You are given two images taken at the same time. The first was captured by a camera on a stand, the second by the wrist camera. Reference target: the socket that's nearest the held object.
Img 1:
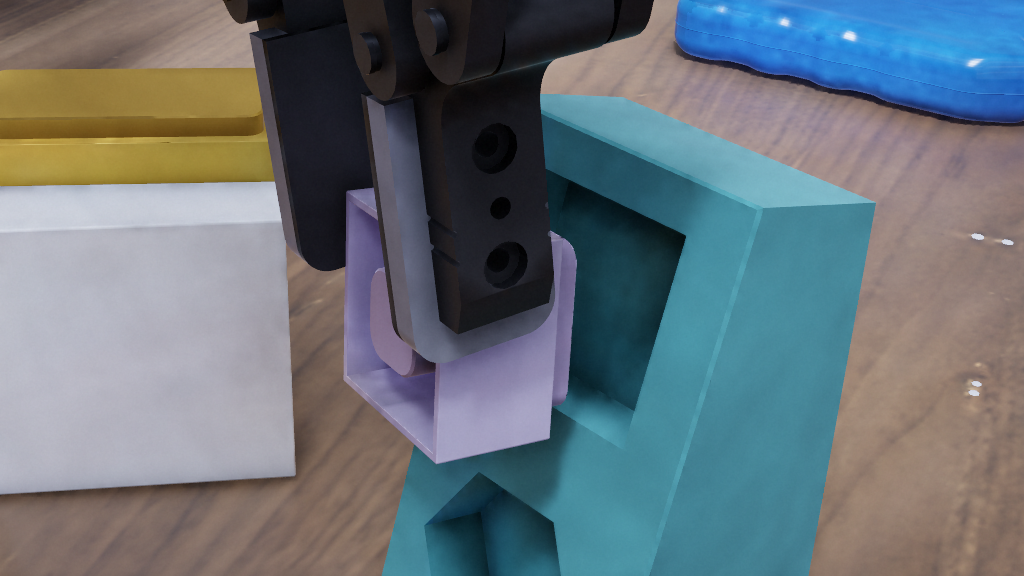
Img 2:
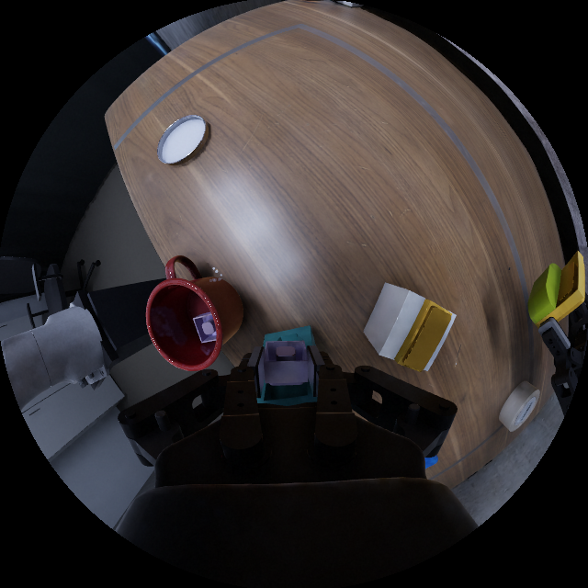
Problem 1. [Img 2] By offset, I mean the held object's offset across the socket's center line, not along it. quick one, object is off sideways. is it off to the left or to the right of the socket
to the right

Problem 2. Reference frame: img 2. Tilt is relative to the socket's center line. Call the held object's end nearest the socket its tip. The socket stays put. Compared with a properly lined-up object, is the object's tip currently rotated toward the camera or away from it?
The tip is rotated 6° toward the camera.

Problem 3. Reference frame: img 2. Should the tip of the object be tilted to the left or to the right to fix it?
The tip should be tilted to the right.

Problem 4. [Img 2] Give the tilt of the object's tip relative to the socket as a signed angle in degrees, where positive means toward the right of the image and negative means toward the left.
-17°

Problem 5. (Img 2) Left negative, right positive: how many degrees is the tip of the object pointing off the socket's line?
-17°

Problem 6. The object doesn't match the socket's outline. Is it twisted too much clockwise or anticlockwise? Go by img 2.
anticlockwise

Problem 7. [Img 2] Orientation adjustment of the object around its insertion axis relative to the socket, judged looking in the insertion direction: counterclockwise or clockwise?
clockwise

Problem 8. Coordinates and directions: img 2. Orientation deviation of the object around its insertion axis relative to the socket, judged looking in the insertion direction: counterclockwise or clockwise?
counterclockwise
